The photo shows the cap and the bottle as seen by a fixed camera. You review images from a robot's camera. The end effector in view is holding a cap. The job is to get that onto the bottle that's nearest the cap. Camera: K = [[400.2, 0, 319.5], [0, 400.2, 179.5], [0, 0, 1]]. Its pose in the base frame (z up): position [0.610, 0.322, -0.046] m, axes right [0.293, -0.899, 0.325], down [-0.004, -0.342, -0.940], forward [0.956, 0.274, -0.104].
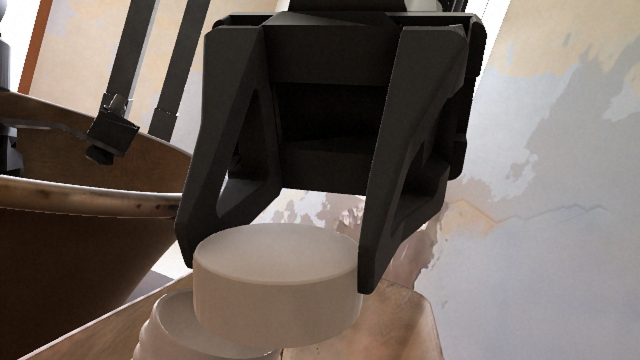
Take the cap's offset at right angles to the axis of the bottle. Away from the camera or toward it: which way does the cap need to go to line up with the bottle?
away
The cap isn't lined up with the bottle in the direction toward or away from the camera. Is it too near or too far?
Too near
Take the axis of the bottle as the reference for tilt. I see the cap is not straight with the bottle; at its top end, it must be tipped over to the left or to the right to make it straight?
It must be tipped to the right.
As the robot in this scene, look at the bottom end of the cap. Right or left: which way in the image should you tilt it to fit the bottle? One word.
left
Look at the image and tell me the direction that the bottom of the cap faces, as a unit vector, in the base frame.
[0.17, -0.24, -0.96]
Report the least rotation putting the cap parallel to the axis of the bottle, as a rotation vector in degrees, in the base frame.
[14, 10, 0]
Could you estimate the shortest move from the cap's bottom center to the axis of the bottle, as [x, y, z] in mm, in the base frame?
[-0.7, 12.8, 0.0]
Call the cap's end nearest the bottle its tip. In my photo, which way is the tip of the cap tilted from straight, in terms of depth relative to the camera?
Away from the camera
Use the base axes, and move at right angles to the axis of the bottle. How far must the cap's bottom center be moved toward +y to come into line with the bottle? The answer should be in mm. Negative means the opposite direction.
12.8
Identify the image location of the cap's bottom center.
(279, 299)
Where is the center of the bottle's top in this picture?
(222, 318)
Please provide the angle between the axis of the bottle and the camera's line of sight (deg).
62°
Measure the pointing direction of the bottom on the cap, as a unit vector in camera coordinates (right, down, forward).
[-0.05, 0.98, 0.20]
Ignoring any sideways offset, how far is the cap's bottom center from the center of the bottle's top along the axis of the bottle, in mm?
11.2 mm
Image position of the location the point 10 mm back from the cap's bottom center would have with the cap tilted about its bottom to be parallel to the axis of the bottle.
(292, 262)
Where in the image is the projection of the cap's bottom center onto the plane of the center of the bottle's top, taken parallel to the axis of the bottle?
(265, 339)
